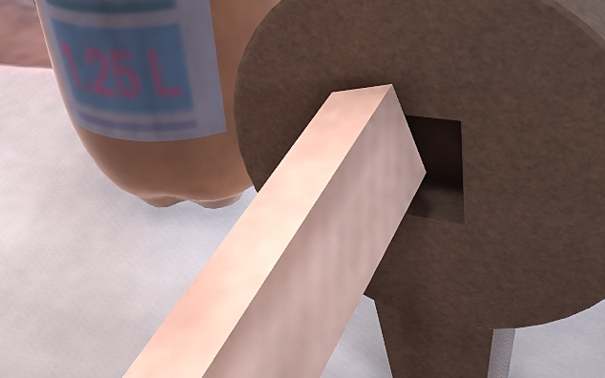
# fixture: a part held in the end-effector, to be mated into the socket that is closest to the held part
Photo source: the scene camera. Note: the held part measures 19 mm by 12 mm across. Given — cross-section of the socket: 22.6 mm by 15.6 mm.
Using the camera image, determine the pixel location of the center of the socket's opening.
(420, 168)
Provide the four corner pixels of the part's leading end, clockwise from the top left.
(332, 92), (392, 84), (426, 172), (367, 175)
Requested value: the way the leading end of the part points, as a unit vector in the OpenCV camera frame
[0.48, -0.60, 0.65]
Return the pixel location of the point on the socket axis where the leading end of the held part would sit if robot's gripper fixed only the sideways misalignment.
(416, 174)
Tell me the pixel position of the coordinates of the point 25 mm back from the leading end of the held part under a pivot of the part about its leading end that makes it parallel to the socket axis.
(321, 215)
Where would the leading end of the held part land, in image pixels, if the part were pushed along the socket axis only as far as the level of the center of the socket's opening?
(383, 127)
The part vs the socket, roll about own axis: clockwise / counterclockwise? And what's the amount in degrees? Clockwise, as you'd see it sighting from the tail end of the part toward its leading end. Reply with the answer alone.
14 degrees counterclockwise
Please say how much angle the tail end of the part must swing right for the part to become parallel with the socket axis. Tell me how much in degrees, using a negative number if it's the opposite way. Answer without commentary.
-2
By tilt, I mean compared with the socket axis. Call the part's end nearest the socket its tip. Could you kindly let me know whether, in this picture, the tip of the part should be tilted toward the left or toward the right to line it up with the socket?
The tip should be tilted toward the right.
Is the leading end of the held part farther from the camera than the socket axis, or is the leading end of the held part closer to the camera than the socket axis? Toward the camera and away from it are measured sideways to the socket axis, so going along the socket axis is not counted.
closer
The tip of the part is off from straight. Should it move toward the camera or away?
away
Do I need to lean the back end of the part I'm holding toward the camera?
Yes.
